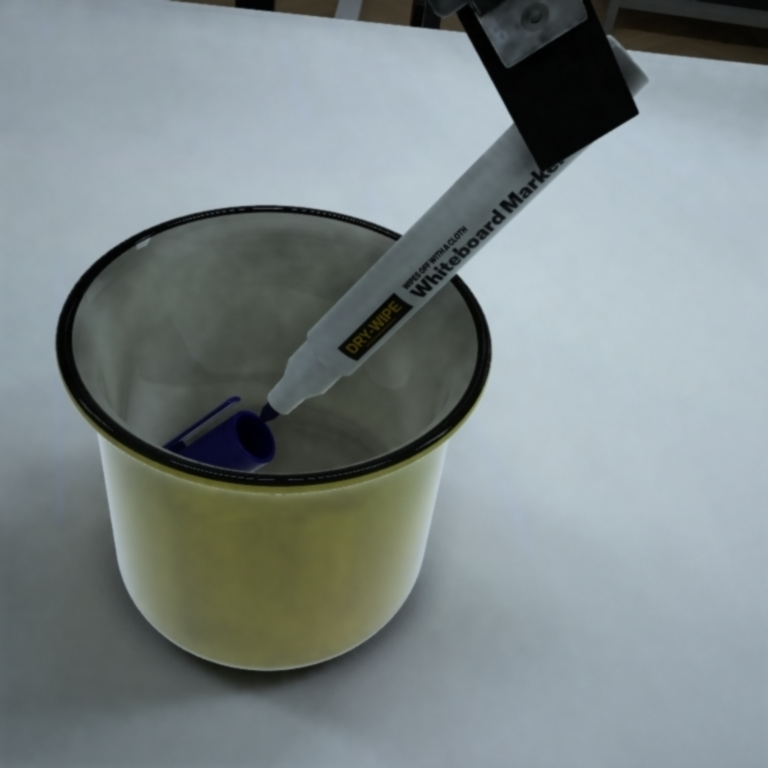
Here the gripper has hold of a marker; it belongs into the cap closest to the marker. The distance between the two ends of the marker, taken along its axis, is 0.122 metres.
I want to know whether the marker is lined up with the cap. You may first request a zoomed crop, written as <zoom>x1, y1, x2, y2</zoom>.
<zoom>200, 340, 350, 490</zoom>
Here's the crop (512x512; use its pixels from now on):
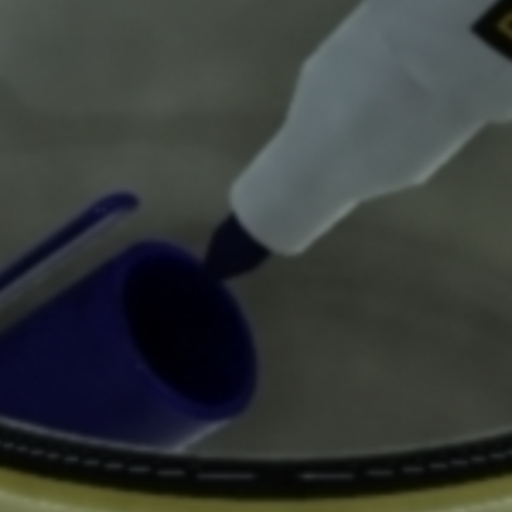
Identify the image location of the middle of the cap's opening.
(187, 328)
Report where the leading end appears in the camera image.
(208, 275)
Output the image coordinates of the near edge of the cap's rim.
(142, 357)
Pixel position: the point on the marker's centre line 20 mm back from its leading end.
(371, 114)
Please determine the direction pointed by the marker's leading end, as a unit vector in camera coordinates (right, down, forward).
[-0.67, 0.61, 0.42]
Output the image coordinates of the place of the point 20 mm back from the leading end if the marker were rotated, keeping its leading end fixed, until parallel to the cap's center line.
(396, 156)
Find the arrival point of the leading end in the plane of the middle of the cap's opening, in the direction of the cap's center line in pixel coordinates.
(167, 301)
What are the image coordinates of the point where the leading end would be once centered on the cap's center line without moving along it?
(228, 303)
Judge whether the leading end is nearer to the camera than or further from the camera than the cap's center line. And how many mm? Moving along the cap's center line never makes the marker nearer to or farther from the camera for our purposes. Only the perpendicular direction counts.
nearer, 0.3 mm
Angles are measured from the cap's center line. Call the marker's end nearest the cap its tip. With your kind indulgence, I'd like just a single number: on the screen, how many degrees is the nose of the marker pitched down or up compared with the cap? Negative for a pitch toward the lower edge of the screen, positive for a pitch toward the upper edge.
-10°
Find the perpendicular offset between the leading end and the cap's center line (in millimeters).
2.6 mm
